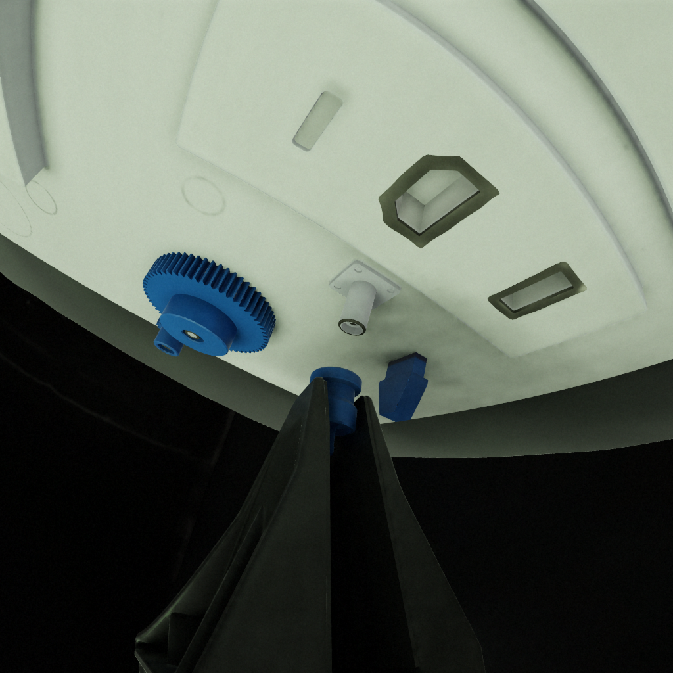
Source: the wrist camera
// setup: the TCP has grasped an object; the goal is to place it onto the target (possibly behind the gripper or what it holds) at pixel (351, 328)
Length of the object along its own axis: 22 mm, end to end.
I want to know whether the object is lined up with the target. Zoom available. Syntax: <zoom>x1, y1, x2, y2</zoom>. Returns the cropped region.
<zoom>260, 260, 430, 430</zoom>
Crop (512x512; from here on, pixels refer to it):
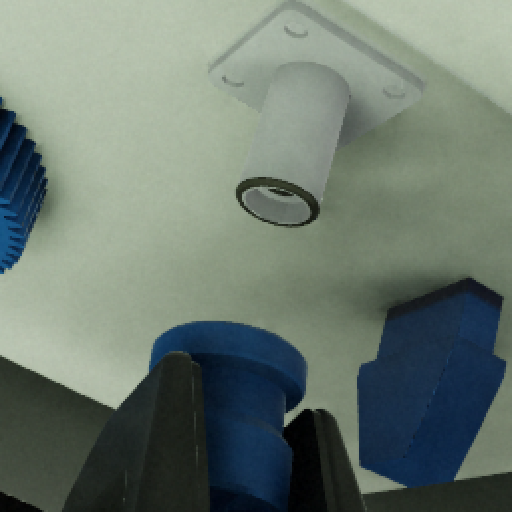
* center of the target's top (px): (276, 206)
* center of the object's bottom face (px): (230, 356)
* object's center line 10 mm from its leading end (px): (216, 454)
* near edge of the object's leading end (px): (239, 320)
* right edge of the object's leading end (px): (306, 369)
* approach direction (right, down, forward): [0.27, -0.85, 0.46]
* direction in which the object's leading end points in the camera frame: [0.13, -0.83, 0.55]
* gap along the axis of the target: 14.8 mm
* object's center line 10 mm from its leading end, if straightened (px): (200, 454)
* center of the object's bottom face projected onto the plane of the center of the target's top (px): (270, 223)

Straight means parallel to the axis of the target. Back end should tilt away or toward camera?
away

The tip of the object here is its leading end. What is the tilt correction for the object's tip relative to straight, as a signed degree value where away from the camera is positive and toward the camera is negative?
-6°

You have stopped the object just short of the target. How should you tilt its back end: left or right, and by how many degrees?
Left, 8°

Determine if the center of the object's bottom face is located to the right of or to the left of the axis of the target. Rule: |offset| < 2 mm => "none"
none

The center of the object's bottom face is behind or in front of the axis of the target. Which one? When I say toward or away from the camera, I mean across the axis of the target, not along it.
behind

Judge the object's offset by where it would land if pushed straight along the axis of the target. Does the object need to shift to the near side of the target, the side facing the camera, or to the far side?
near
